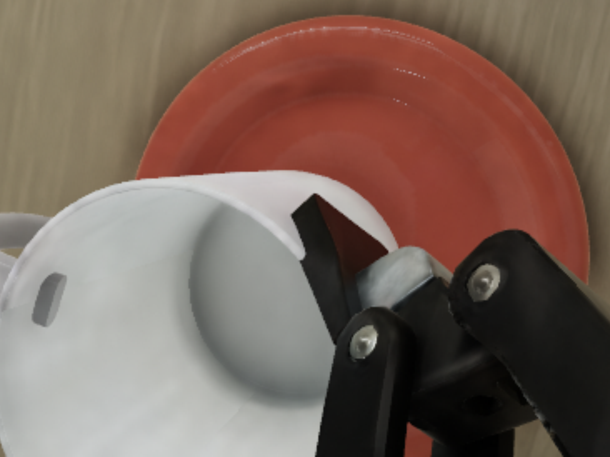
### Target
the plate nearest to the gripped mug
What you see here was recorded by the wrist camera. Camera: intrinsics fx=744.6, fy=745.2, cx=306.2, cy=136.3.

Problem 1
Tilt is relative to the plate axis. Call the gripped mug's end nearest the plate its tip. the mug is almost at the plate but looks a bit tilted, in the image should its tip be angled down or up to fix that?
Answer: its tip should be angled up.
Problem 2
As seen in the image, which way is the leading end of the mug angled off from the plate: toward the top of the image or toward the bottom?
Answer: bottom
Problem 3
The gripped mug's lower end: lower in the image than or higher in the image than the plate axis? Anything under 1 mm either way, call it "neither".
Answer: Lower
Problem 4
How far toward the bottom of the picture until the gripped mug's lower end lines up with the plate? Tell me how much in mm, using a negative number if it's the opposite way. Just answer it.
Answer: -8
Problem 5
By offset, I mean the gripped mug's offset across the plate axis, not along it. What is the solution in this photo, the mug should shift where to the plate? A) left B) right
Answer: B
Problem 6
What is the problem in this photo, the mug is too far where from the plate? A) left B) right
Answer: A
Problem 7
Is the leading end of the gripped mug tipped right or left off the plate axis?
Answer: Right
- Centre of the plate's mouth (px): (341, 253)
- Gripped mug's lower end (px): (296, 283)
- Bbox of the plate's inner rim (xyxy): [160, 60, 541, 441]
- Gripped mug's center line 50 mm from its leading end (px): (232, 332)
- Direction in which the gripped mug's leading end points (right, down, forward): [0.27, -0.03, 0.96]
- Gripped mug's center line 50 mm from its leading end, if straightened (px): (247, 341)
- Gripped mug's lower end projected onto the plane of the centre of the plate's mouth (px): (299, 278)
